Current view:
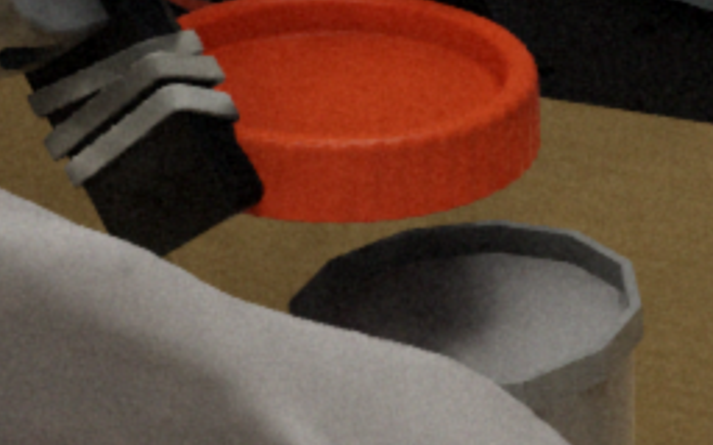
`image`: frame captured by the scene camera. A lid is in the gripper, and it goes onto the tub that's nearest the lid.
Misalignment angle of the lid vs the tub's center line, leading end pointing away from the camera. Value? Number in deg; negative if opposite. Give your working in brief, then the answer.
If it were straight, the lid would be seen about 64° from end-on
It's seen about 66° from end-on
Its back end leans 66 - 64 = 2° away from the camera, so its leading end points towards the camera
=> -2

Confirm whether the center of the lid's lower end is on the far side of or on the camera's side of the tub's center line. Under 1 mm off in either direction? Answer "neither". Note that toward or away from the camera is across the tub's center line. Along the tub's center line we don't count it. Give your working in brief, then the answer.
Leading end at [333, 138], tub at [463, 303]
Gap along the axis ≈ 23.4 mm
Pushed straight on, it lands at [352, 302]
Its miss has a component of 12.8 px away from the camera
Scale that way ≈ 3.71 px/mm
Offset = 12.8 / 3.71 = 3.5 mm
=> far side

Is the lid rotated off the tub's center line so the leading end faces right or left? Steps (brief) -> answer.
Leading end at [333, 138]
10 mm back along its center line: [334, 64]
If it were straight, that would be at [325, 66]
The difference has a component of 9.1 px right
At about 8.07 px/mm, that's 9.1 / 8.07 = 1.1 mm
Its back end leans asin(1.1 / 10) = 6° that way, so its leading end points left
=> left

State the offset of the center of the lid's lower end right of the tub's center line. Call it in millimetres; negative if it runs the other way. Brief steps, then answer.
Leading end at [333, 138], tub at [463, 303]
Gap along the axis ≈ 23.4 mm
Pushed straight on, it lands at [352, 302]
Its miss has a component of 109.6 px left
Scale that way ≈ 7.88 px/mm
Offset = 109.6 / 7.88 = 13.9 mm
=> -13.9
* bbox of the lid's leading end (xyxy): [126, 58, 540, 225]
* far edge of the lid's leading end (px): [326, 58]
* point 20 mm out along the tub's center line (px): [448, 162]
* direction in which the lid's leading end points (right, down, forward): [-0.02, 0.90, 0.43]
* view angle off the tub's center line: 62 degrees
